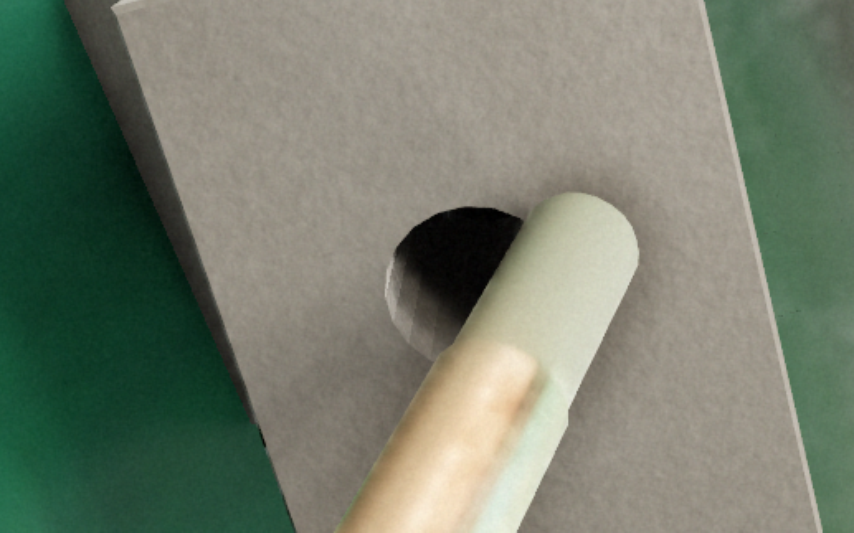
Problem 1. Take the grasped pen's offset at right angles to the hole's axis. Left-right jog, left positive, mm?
10 mm
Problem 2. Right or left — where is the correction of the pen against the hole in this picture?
Left
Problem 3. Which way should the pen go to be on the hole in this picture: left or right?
left
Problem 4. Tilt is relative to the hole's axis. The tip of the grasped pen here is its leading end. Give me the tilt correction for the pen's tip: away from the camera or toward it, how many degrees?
Away from the camera, 23°
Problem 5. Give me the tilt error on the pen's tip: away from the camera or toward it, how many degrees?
Toward the camera, 23°
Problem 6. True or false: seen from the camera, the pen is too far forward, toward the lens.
True
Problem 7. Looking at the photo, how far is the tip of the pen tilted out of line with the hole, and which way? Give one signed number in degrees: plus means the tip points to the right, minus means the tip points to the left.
22°
